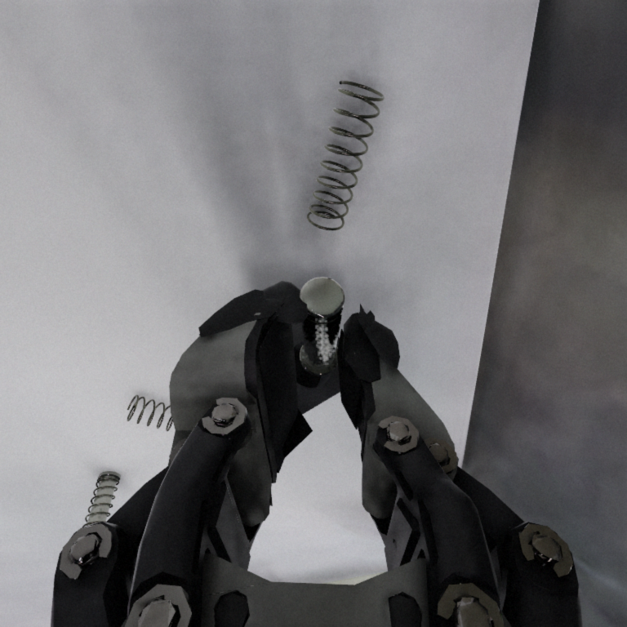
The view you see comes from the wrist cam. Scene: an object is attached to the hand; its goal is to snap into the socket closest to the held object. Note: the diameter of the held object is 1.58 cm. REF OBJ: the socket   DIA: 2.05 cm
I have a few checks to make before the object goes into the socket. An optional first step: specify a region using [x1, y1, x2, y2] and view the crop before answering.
[240, 250, 430, 440]
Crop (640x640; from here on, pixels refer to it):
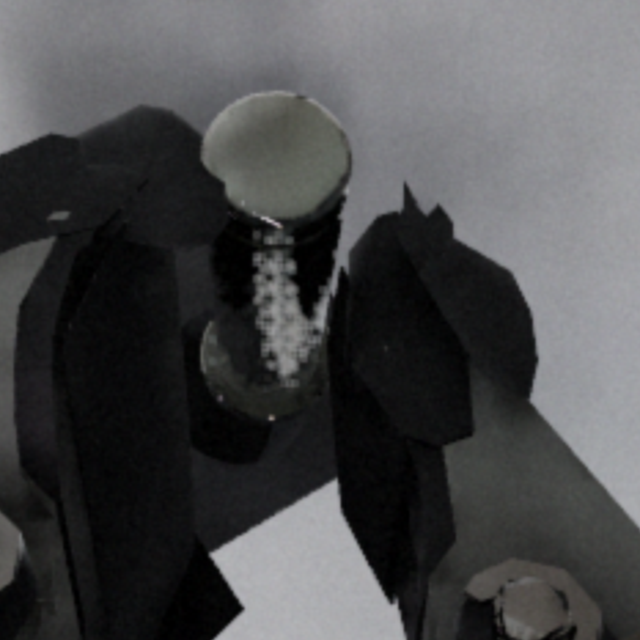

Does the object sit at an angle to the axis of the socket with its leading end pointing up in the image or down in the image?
Down

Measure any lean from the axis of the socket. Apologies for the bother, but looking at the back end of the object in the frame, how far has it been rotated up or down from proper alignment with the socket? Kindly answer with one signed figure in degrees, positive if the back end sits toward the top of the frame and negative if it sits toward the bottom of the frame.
+1.9°

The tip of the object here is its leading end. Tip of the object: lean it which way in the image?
Left

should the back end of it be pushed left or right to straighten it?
right

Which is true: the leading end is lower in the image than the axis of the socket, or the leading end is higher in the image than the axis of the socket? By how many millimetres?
Higher, 0.2 mm

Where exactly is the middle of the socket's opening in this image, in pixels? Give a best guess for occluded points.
(237, 383)

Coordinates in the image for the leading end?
(267, 360)

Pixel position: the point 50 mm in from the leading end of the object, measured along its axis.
(274, 197)

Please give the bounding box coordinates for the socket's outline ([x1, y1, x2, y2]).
[159, 307, 312, 463]

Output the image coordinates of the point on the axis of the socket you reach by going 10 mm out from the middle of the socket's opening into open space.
(259, 365)

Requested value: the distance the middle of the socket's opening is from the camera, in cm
16.3 cm

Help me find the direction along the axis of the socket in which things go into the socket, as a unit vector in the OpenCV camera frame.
[-0.28, 0.33, 0.90]

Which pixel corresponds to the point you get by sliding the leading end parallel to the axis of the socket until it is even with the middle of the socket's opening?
(239, 382)

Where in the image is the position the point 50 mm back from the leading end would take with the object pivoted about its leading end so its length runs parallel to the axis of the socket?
(440, 223)

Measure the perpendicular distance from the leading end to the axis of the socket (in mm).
0.4 mm
